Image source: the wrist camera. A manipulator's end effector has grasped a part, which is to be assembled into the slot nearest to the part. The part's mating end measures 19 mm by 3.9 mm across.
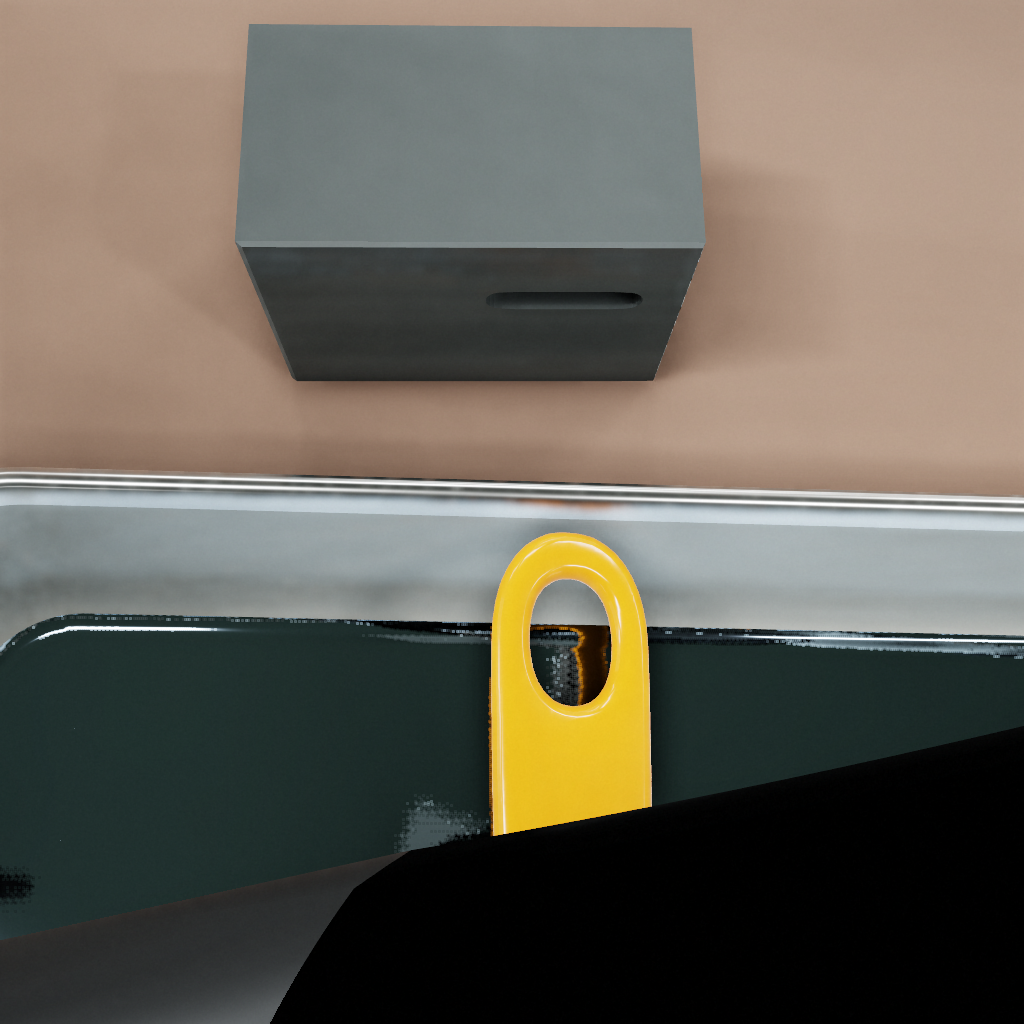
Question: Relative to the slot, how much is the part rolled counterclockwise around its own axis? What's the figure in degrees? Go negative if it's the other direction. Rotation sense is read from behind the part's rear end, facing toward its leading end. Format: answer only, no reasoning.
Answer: -17
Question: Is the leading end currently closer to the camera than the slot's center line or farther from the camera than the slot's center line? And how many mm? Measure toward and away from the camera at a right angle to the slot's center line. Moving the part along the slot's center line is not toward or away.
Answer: closer, 0.8 mm
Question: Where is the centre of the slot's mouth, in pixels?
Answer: (564, 300)
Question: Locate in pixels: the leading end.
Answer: (569, 533)
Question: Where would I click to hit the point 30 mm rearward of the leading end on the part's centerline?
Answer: (573, 795)
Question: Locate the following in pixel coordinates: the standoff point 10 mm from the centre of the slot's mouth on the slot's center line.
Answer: (566, 374)
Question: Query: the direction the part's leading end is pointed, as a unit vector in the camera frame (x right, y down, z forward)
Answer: [0.00, -0.96, 0.29]
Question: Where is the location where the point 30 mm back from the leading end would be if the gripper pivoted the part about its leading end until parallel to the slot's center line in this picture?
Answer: (576, 795)
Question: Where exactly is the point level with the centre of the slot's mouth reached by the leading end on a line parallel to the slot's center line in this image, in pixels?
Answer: (563, 297)
